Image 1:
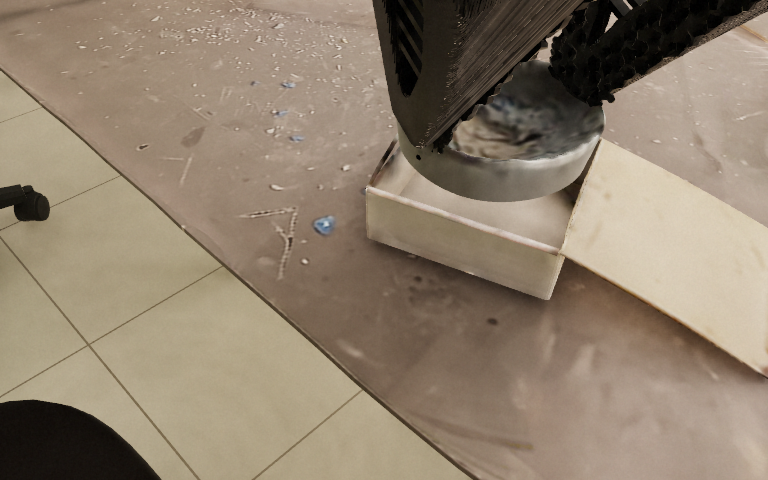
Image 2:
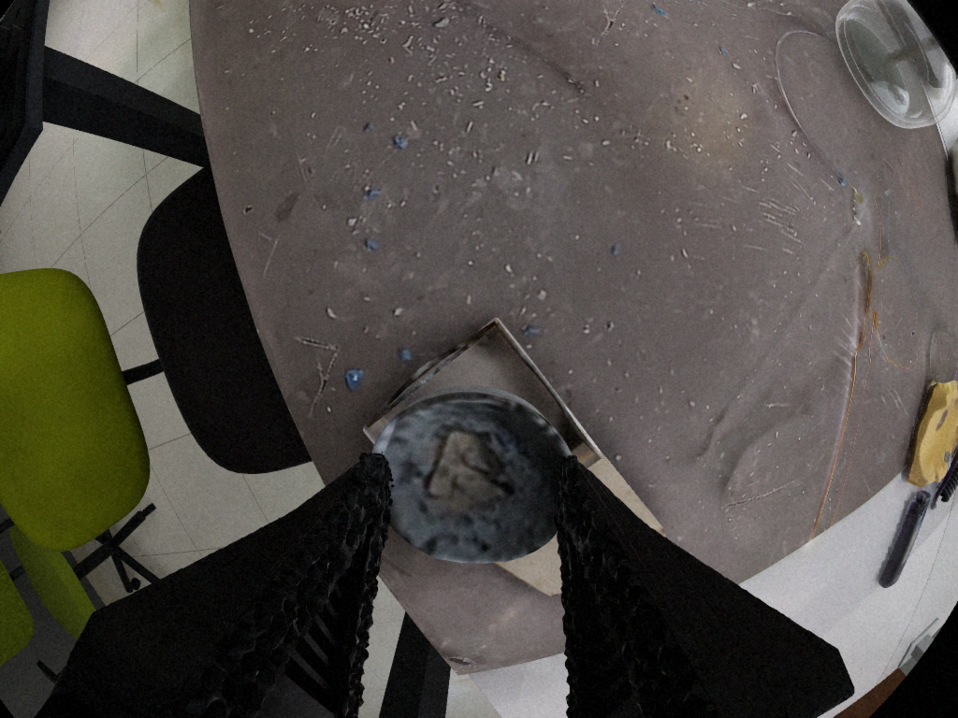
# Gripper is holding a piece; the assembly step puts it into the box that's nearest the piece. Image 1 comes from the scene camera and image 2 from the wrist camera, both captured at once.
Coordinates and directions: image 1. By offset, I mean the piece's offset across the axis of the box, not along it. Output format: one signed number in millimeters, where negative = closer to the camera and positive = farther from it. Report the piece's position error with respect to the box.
-4

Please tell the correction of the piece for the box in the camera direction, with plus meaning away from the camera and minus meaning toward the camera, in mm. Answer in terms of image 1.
+4 mm

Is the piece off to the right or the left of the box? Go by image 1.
It's off to the left.
